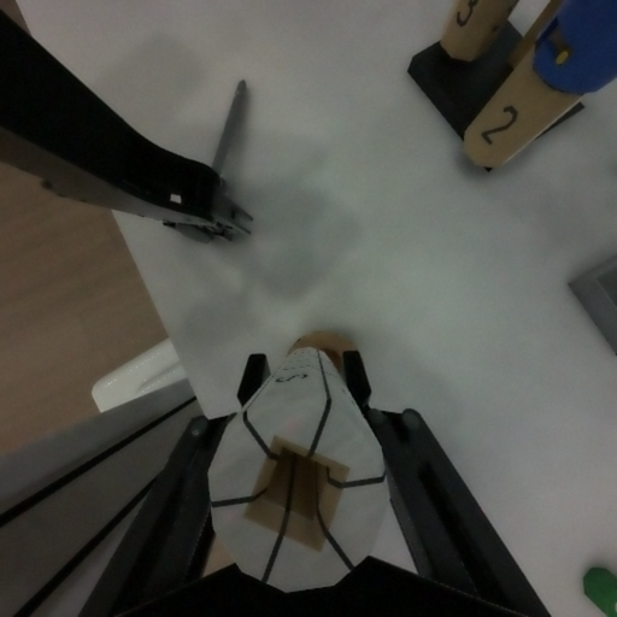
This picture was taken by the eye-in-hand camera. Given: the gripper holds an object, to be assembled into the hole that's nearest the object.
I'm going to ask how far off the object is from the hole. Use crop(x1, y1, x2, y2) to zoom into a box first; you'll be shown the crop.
crop(180, 320, 420, 560)
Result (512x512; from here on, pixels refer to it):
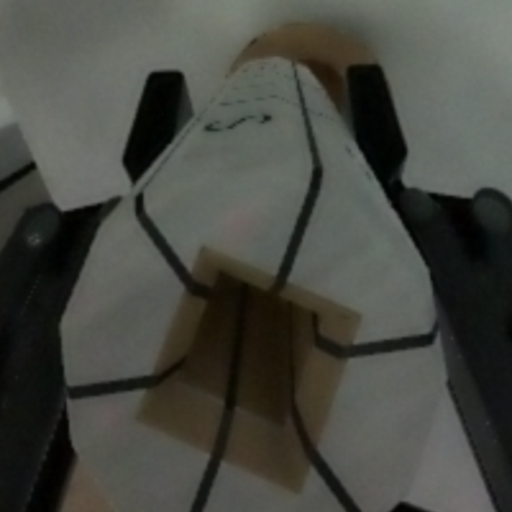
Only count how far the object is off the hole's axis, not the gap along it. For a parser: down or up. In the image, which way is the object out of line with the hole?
up
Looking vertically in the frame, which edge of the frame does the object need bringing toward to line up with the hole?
The bottom edge
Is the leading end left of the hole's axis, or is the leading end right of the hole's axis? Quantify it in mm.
Left, 10.6 mm
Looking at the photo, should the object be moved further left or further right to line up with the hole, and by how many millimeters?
Further right, 10.6 mm
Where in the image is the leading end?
(272, 109)
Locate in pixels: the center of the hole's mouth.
(306, 113)
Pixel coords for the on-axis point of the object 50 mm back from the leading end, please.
(266, 182)
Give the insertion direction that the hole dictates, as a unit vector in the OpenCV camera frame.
[0.00, 0.10, 1.00]
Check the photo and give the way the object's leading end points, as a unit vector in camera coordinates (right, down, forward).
[0.02, 0.09, 1.00]
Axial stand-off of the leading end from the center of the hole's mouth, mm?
Can't tell exactly when looking along the axis: about 8 to 22 mm. A look from the side would settle it.
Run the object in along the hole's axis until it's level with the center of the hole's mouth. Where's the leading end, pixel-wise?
(272, 98)
